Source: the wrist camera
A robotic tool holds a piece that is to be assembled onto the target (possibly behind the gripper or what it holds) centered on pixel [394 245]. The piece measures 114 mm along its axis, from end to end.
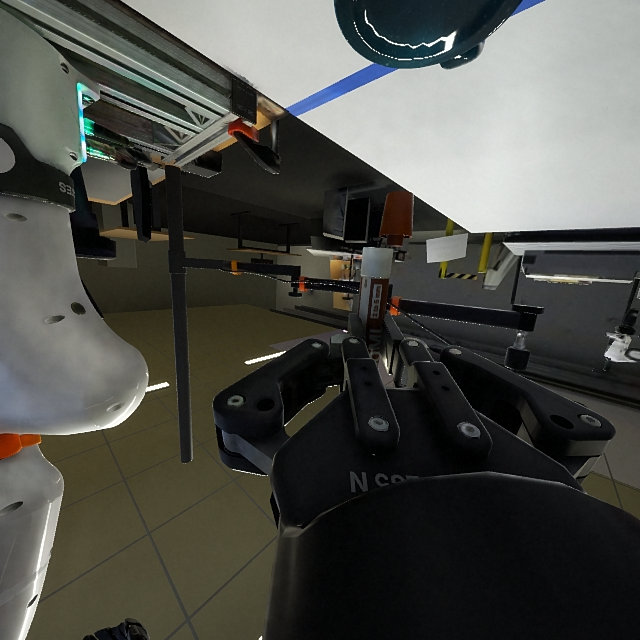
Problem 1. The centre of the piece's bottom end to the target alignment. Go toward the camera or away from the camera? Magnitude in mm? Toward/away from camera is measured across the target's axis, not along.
Can't tell exactly from this view: somewhere between 7 mm toward and 16 mm away. A closer look or another angle would help.
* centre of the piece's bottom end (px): (378, 247)
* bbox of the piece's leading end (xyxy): [363, 247, 393, 248]
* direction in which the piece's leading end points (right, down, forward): [0.05, -0.96, -0.27]
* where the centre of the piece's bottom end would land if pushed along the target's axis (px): (378, 245)
